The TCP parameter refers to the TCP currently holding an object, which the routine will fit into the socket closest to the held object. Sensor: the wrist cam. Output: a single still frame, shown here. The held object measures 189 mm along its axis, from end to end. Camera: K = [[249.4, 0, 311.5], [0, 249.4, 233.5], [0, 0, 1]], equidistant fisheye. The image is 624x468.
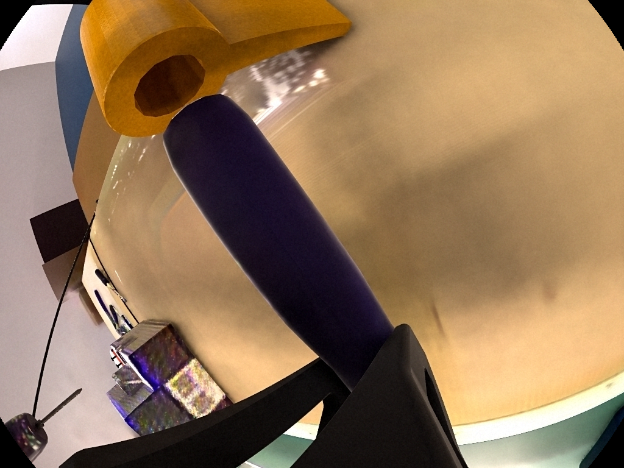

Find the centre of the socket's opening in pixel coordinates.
(170, 87)
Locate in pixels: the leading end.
(193, 115)
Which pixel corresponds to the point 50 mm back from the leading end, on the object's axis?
(309, 279)
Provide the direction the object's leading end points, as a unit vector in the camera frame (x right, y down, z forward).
[-0.57, -0.80, -0.15]
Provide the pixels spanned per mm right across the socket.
3.3
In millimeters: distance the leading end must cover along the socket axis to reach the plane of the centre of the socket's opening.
19.3 mm
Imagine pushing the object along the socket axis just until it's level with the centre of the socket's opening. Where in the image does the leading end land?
(165, 73)
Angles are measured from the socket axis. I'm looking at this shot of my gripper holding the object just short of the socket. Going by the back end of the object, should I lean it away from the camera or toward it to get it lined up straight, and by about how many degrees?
Toward the camera, 4.8°
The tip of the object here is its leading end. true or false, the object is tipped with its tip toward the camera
true
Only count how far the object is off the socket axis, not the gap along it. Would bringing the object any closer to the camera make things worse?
Yes
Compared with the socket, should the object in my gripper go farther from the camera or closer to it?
It should go farther from the camera.
